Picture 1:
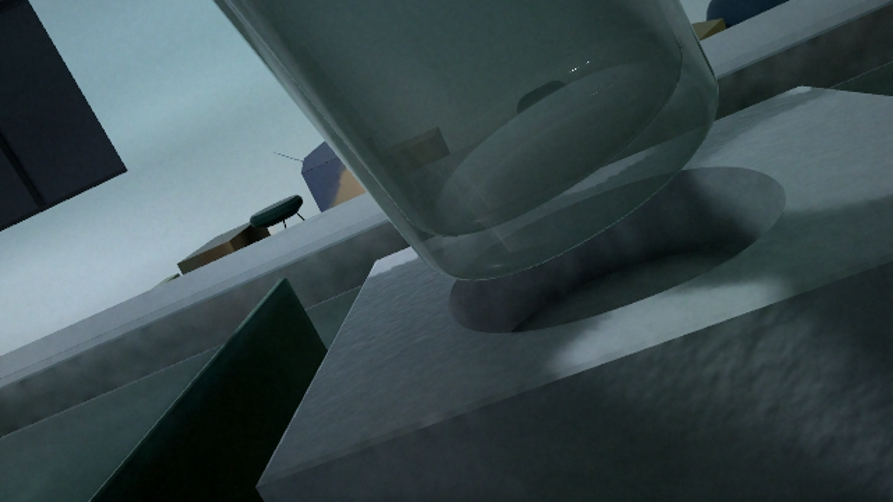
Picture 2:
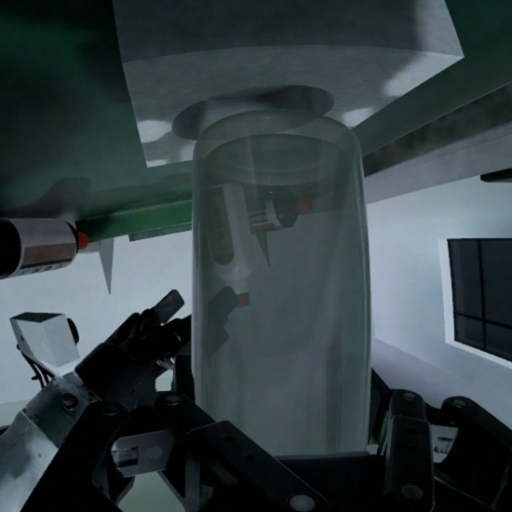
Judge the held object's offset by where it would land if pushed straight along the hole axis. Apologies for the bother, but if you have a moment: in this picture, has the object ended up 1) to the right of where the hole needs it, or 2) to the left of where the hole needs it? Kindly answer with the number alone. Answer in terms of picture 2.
1
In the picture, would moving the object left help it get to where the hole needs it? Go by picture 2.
Yes
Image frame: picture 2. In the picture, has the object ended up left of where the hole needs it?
No
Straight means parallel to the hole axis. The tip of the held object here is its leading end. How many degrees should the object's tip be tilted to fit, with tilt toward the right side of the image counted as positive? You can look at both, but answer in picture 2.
-7.4°
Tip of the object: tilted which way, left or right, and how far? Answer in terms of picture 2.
7.4° to the right
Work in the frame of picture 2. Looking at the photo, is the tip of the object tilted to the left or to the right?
To the right.
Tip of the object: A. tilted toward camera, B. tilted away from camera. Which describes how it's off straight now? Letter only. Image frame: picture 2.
B
